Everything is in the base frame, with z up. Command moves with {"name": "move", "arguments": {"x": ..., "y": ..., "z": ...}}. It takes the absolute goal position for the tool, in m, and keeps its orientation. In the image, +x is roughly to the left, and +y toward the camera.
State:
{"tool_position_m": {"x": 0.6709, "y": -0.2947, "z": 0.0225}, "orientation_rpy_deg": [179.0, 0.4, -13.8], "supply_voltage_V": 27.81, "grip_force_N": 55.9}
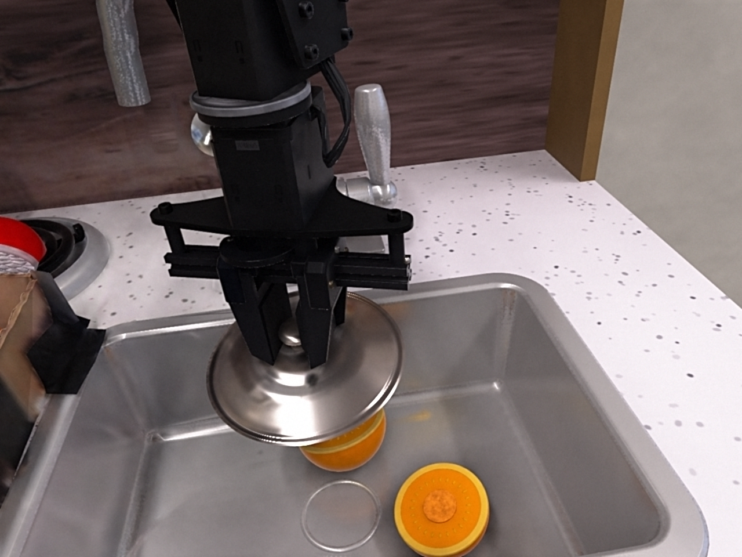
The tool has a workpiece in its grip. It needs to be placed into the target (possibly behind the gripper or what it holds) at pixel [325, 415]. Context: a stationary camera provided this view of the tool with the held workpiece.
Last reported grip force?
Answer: 55.9 N
